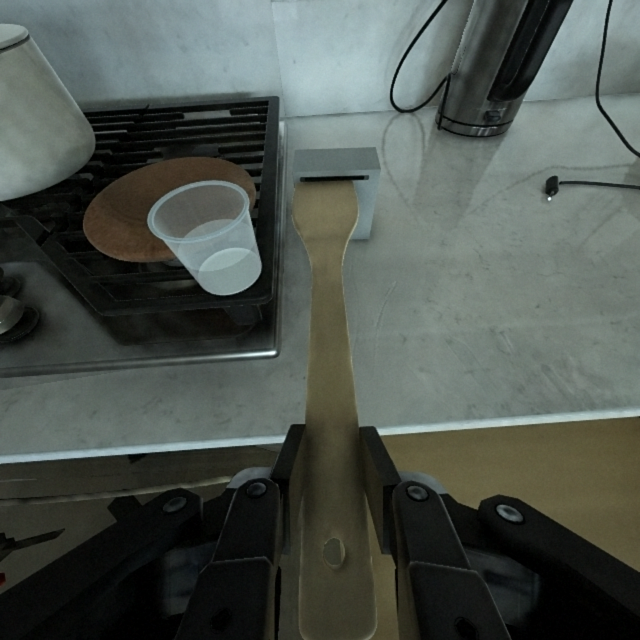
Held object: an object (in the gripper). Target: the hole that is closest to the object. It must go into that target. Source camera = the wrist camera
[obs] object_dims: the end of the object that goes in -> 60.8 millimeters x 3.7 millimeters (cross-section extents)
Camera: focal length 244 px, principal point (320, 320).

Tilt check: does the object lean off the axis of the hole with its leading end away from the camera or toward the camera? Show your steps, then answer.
Leading end at (323, 182)
50 mm back along its center line: (324, 208)
If it were straight, that would be at (324, 212)
The difference has a component of 3.7 px toward the camera
At about 0.99 px/mm, that's 3.7 / 0.99 = 3.7 mm
Its rear end leans asin(3.7 / 50) = 4° that way, so its leading end points away from the camera
=> Away
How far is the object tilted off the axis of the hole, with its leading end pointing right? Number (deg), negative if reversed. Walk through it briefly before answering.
Leading end at (323, 182)
50 mm back along its center line: (324, 208)
If it were straight, that would be at (324, 212)
The difference has a component of 1.0 px right
At about 1.09 px/mm, that's 1.0 / 1.09 = 0.9 mm
Its rear end leans asin(0.9 / 50) = 1° that way, so its leading end points left
=> -1
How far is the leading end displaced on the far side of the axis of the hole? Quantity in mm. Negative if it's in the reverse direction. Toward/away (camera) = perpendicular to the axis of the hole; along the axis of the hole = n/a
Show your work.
Leading end at (323, 182), hole at (334, 178)
Gap along the axis ≈ 0.6 mm
Pushed straight in, it lands at (323, 182)
Its miss has a component of 2.9 px away from the camera
Scale that way ≈ 0.98 px/mm
Offset = 2.9 / 0.98 = 3.0 mm
=> 3.0
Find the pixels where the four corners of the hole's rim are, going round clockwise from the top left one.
(304, 177), (364, 175), (364, 179), (304, 181)
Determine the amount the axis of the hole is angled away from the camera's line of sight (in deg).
28°
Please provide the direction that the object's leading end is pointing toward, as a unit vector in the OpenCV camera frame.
[-0.01, -0.81, 0.59]
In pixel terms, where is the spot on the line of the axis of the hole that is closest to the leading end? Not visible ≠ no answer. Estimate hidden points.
(334, 178)
